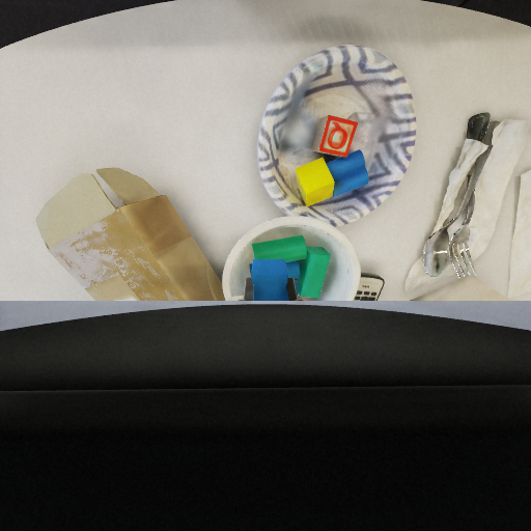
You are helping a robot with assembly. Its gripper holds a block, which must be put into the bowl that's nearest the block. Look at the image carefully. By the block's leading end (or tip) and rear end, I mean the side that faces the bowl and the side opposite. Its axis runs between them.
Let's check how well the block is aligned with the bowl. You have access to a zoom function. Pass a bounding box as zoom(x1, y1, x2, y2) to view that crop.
zoom(90, 90, 400, 400)
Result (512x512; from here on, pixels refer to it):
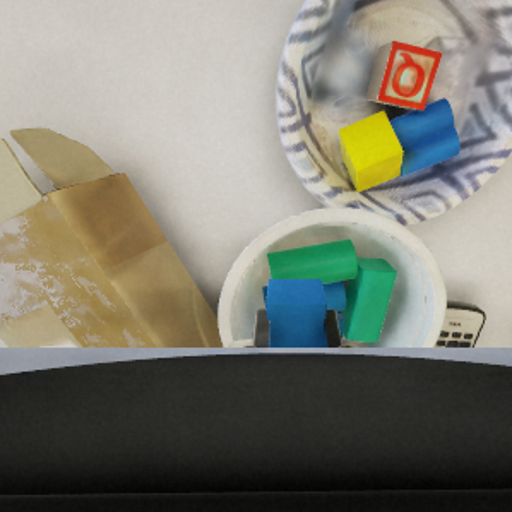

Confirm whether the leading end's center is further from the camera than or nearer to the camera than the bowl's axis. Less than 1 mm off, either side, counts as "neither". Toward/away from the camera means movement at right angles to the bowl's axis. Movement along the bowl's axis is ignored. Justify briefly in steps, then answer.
Leading end at (294, 323), bowl at (331, 320)
Gap along the axis ≈ 26.2 mm
Pushed straight in, it lands at (292, 302)
Its miss has a component of 25.3 px nearer to the camera
Scale that way ≈ 1.28 px/mm
Offset = 25.3 / 1.28 = 19.8 mm
=> nearer

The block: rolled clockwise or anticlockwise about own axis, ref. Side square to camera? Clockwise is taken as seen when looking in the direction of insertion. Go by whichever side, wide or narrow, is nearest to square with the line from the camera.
clockwise

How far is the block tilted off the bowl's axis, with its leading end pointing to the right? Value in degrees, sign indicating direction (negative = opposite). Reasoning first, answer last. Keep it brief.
Leading end at (294, 323)
20 mm back along its center line: (295, 343)
If it were straight, that would be at (295, 342)
The difference has a component of 0.7 px to the left
At about 1.81 px/mm, that's 0.7 / 1.81 = 0.4 mm
Its rear end leans asin(0.4 / 20) = 1° that way, so its leading end points to the right
=> 1

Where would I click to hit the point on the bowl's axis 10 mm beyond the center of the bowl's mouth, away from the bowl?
(333, 329)
